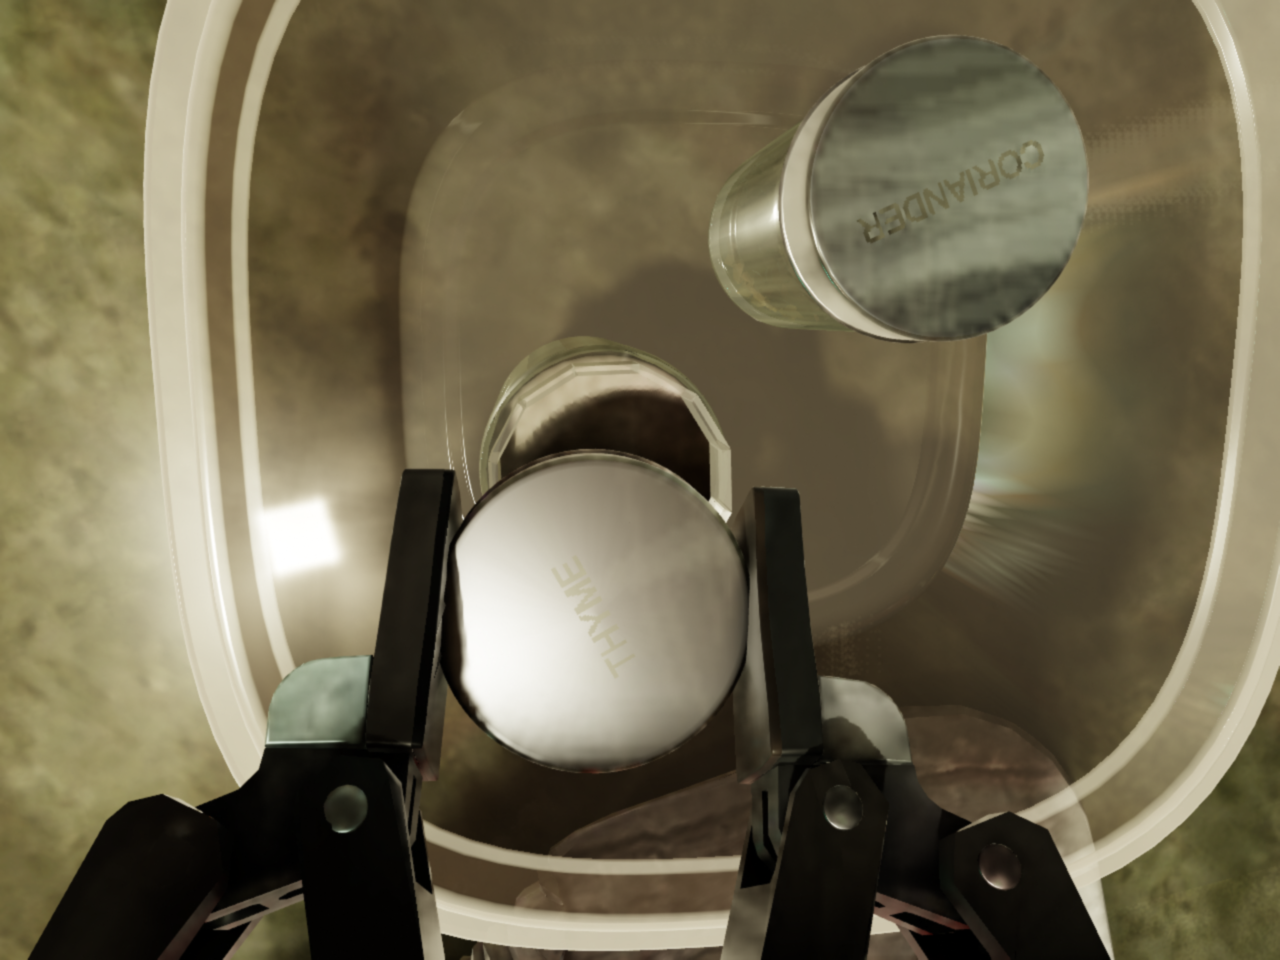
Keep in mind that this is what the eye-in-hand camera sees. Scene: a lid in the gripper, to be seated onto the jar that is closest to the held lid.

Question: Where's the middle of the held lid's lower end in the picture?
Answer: (592, 598)
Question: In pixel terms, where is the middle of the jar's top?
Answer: (611, 487)
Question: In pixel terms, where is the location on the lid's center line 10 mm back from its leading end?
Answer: (594, 610)
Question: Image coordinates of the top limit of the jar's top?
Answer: (611, 362)
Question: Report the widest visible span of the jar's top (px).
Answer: 247 px
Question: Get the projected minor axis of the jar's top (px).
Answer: 239 px
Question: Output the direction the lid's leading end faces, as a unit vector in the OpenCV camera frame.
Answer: [-0.08, -0.05, 1.00]
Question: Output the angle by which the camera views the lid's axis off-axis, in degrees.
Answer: 10 degrees
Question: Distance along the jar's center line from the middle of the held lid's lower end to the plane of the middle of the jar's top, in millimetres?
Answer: Hard to tell when looking along the axis: roughly 0 to 10 mm. A look from the side would settle it.
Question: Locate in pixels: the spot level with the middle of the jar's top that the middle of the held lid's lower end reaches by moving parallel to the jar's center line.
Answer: (590, 590)
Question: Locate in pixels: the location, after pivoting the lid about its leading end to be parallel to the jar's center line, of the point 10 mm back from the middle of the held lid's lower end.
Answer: (596, 619)
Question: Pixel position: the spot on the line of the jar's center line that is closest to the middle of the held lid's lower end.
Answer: (614, 492)
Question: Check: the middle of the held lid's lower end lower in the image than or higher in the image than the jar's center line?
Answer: lower
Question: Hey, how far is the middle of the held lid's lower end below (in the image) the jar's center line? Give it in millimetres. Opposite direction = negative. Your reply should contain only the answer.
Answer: 16.0
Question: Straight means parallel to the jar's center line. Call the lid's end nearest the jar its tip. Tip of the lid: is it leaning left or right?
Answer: Right.
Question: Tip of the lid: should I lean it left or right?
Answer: Left.
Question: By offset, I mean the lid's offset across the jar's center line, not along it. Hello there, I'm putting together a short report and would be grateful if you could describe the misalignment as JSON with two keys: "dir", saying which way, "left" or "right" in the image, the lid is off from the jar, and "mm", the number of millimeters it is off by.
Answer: {"dir": "left", "mm": 3.3}
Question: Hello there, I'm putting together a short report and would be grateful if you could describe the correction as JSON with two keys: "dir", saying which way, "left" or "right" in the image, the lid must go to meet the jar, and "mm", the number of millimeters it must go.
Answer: {"dir": "right", "mm": 3.3}
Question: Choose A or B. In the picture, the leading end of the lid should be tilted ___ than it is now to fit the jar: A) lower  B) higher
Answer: B
